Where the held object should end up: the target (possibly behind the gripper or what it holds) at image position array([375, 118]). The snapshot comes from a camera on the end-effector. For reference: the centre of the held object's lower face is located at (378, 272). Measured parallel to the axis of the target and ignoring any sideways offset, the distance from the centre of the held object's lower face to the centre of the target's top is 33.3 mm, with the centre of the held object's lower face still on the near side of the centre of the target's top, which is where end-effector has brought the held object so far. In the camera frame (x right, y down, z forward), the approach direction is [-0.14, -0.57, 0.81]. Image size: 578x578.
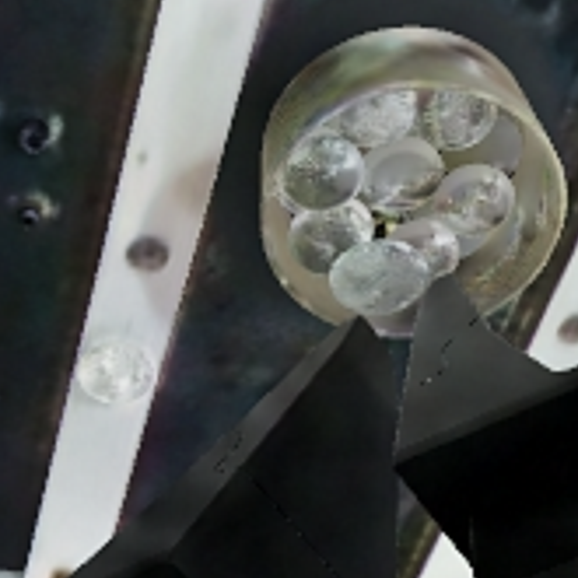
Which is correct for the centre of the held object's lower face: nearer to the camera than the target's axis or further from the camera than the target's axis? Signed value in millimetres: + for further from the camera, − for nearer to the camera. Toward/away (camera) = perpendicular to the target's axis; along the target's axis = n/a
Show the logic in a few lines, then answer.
Leading end at (378, 272), target at (375, 118)
Gap along the axis ≈ 33.3 mm
Pushed straight on, it lands at (356, 162)
Its miss has a component of 38.9 px further from the camera
Scale that way ≈ 4.81 px/mm
Offset = 38.9 / 4.81 = 8.1 mm
Final answer: +8.1
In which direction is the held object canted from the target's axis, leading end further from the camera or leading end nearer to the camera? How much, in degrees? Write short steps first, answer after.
If it were straight, the held object would be seen about 37° from end-on
It's seen about 48° from end-on
Its rear end leans 48 - 37 = 11° further from the camera, so its leading end points nearer to the camera
Final answer: 11° nearer
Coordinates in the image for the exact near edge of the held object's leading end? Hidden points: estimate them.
(370, 239)
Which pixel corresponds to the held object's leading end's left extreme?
(329, 281)
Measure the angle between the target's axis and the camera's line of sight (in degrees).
31
